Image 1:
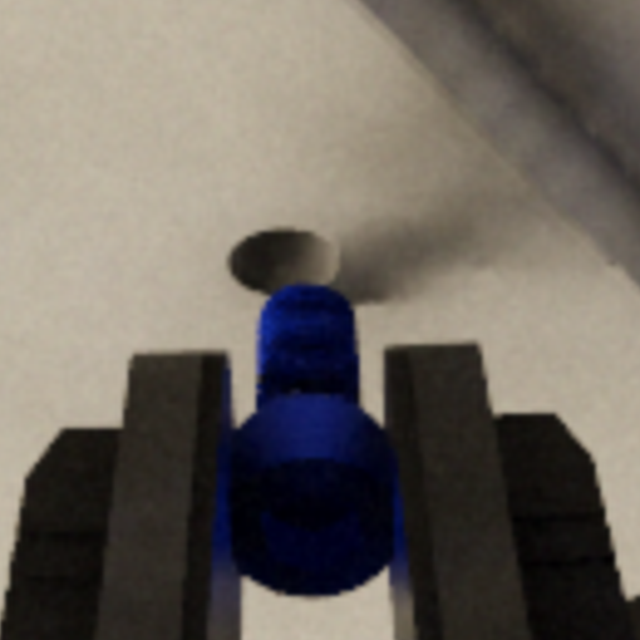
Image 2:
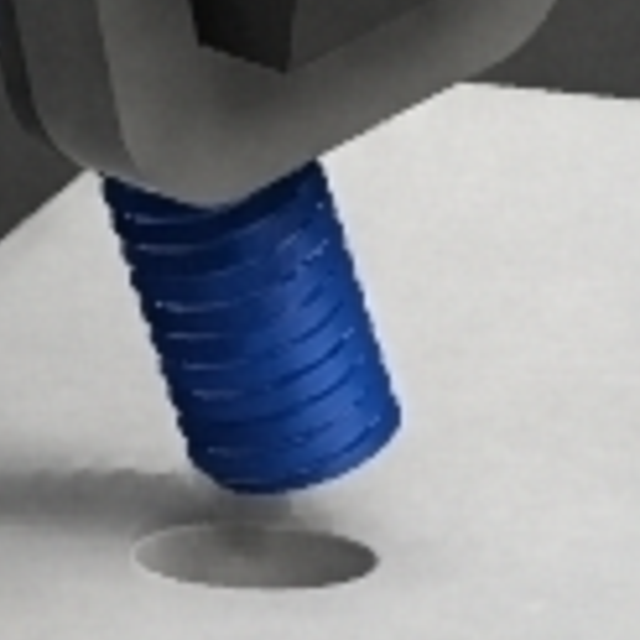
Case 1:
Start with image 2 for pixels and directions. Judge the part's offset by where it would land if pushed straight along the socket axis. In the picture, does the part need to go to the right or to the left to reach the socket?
It needs to go to the left.
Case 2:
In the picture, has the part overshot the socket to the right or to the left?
It has overshot to the right.
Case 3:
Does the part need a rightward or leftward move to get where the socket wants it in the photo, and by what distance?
Leftward, 1 mm
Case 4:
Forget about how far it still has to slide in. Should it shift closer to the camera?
Yes
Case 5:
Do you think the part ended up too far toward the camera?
No
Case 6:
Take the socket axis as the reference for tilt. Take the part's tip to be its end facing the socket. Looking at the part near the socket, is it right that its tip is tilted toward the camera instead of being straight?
No
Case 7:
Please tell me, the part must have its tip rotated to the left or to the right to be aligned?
To the left.
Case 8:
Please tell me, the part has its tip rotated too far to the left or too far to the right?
Too far to the right.
